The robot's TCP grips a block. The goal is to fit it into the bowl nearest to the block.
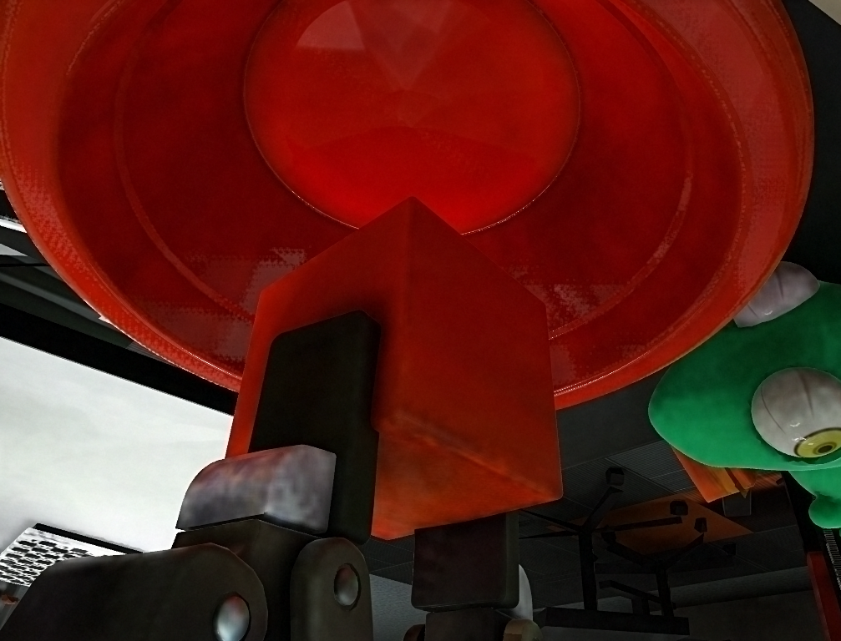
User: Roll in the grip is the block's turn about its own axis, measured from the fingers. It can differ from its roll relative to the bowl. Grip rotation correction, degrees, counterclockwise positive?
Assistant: -10.6°
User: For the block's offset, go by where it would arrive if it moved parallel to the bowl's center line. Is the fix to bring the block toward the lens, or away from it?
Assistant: Toward the lens, 1.7 mm.
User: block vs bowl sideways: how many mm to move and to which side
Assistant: 1.2 mm, left
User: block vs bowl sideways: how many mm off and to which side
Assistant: 1.2 mm, right
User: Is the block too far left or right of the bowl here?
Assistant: right
